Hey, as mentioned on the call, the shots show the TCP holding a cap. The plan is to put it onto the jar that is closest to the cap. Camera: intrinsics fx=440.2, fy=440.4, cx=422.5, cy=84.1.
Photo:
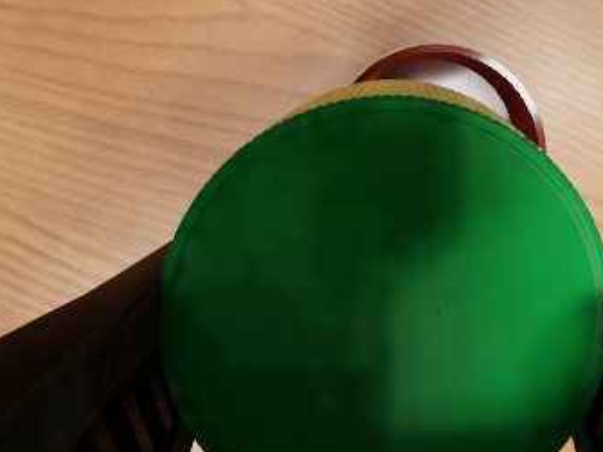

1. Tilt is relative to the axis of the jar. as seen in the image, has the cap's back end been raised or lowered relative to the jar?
it's been lowered.
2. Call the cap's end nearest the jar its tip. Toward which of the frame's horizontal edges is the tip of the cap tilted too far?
Toward the top edge
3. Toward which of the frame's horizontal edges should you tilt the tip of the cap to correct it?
Toward the bottom edge
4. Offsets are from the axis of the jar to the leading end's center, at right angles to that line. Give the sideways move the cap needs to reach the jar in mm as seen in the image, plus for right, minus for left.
+11.3 mm
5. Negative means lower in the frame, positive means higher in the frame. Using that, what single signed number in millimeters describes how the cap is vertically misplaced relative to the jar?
-14.4 mm
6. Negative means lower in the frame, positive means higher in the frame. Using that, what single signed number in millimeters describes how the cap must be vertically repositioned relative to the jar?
+14.4 mm
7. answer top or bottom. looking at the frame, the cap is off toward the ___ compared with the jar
bottom
